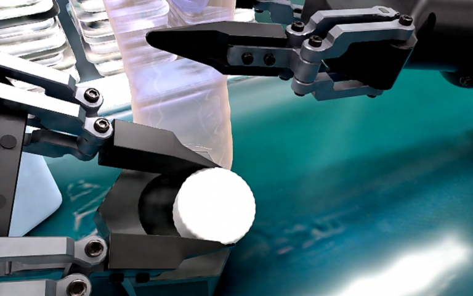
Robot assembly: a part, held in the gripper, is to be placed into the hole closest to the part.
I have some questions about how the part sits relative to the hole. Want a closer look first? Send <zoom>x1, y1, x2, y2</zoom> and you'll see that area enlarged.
<zoom>80, 46, 330, 296</zoom>
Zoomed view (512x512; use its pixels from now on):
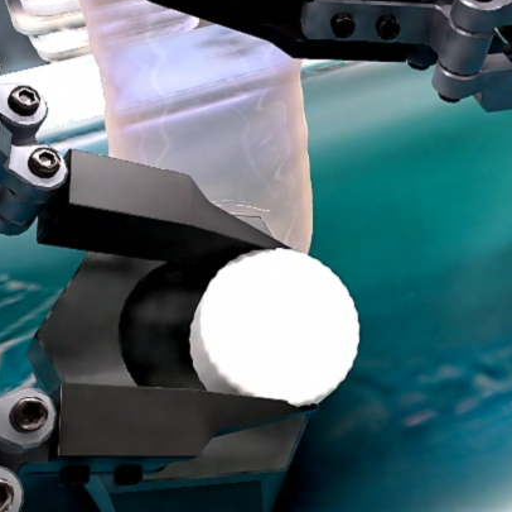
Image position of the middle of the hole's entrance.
(200, 334)
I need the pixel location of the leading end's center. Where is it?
(267, 342)
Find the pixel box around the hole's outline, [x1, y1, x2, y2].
[118, 258, 275, 417]
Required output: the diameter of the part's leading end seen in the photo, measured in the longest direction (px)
156 px
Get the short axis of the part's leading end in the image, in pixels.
146 px
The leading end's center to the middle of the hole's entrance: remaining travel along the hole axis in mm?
8.4 mm
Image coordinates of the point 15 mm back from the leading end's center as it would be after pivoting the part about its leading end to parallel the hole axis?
(292, 323)
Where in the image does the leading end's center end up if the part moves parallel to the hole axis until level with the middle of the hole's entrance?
(254, 352)
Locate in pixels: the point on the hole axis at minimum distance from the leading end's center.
(211, 324)
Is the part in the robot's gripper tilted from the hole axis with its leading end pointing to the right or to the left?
Right
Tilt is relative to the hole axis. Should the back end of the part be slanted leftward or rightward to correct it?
It should be slanted rightward.
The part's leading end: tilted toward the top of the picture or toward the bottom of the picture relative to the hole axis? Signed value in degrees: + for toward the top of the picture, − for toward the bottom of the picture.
0
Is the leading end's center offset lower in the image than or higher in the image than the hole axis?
Lower
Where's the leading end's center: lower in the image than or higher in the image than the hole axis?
Lower
